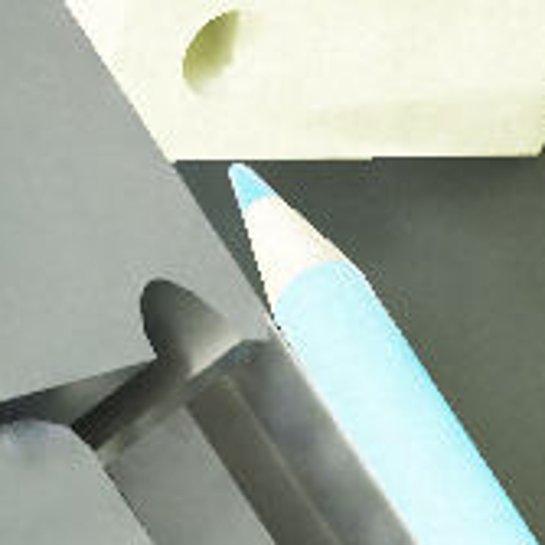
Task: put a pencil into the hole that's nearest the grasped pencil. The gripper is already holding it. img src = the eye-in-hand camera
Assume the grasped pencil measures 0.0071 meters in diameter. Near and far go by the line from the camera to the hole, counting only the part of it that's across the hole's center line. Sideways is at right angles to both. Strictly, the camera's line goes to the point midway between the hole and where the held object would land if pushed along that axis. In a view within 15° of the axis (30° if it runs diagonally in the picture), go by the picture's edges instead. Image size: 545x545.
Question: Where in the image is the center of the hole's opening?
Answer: [227, 54]
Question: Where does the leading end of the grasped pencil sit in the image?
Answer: [235, 167]
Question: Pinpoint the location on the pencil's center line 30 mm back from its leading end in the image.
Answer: [414, 447]
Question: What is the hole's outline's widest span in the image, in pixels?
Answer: 103 px
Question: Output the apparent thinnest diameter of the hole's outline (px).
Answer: 74 px
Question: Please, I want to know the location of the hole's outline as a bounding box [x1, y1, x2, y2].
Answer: [182, 9, 270, 99]
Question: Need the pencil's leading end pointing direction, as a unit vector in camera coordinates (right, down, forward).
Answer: [-0.49, -0.74, 0.46]
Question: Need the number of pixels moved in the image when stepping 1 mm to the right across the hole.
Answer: 13.3
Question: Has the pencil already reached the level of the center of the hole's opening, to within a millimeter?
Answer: no
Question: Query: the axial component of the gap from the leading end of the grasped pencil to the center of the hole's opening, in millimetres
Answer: 6 mm
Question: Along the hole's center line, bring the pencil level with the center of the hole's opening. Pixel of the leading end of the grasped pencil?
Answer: [195, 124]
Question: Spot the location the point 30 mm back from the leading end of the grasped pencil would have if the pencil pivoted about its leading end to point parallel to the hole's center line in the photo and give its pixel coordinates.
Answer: [462, 406]
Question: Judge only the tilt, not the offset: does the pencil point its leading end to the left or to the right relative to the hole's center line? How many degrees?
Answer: right, 8 deg
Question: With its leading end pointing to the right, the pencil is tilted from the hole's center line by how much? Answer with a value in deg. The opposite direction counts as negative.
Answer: 8
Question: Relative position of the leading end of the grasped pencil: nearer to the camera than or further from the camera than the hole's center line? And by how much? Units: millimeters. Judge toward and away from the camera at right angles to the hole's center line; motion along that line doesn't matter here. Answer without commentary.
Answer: further, 3 mm
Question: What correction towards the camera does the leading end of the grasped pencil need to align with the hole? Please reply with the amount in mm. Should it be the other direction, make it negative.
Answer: 3
